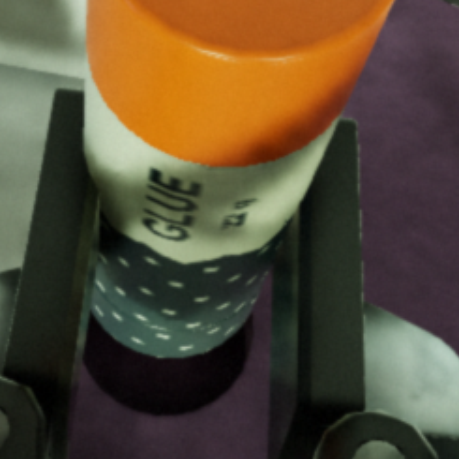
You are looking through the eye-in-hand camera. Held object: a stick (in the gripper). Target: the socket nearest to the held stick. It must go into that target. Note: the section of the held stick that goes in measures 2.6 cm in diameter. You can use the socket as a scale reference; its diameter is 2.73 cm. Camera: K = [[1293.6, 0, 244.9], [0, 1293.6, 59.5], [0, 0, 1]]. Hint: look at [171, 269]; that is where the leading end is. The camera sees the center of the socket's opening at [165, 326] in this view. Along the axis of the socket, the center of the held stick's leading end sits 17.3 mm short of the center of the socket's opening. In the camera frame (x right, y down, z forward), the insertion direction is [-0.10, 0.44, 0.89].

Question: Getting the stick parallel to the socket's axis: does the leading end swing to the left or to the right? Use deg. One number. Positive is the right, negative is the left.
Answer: 1
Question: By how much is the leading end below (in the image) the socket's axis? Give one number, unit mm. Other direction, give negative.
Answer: -3.8
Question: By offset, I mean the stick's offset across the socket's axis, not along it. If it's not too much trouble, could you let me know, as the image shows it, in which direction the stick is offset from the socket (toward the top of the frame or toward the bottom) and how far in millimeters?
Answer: Toward the top of the frame, 3.8 mm
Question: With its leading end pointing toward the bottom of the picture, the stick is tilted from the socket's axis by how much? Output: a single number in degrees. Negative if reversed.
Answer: 1
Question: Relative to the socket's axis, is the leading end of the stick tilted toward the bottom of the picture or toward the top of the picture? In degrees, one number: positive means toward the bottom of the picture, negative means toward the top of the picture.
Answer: 1
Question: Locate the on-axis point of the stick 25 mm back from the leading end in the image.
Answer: [182, 210]
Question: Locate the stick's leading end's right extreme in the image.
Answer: [261, 272]
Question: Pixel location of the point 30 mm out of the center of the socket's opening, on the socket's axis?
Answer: [174, 269]
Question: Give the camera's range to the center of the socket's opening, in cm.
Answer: 20.5 cm
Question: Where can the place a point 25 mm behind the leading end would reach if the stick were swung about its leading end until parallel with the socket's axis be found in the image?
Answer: [180, 212]
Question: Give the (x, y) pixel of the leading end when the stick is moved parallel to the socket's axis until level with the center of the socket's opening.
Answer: [166, 302]
